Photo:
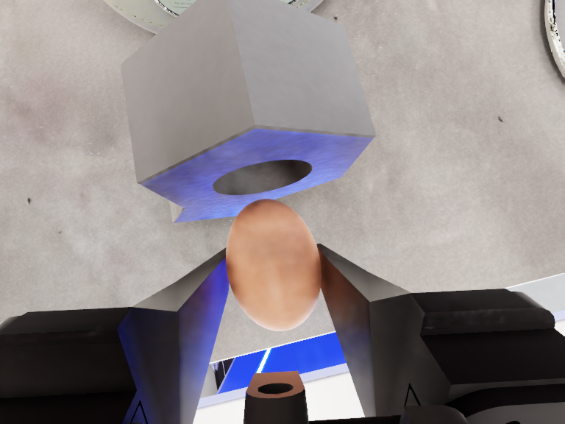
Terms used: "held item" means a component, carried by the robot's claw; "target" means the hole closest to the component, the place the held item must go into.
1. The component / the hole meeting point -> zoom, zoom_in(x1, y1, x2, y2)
zoom_in(140, 100, 450, 410)
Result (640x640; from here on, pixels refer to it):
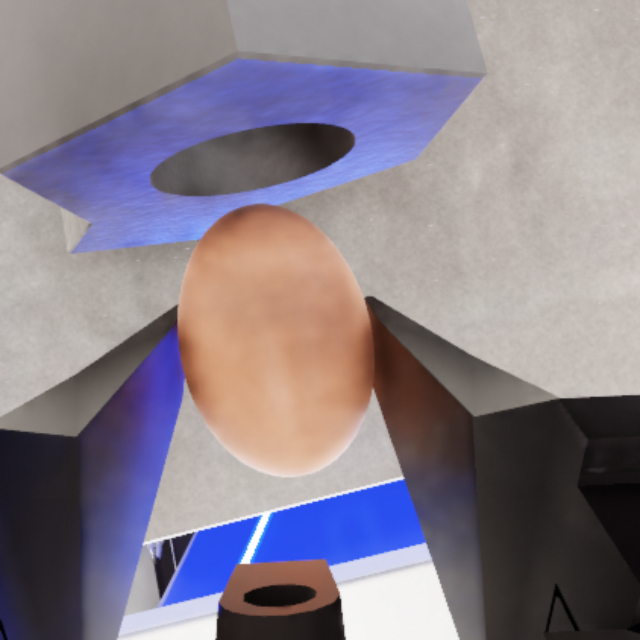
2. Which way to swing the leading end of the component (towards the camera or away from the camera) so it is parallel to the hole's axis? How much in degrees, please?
away, 11°
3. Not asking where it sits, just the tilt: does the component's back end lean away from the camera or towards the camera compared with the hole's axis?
away
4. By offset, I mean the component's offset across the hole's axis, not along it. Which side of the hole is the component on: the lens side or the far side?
the lens side
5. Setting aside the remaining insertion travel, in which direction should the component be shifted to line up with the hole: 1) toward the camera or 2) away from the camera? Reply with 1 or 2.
2
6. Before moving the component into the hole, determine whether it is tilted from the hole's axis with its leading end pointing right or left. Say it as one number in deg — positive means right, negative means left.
0
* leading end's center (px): (247, 205)
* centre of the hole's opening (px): (254, 164)
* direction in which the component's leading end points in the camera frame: [-0.21, -0.98, -0.03]
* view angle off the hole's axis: 74°
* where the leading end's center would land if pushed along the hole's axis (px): (238, 161)
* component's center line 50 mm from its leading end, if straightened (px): (294, 432)
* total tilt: 11°
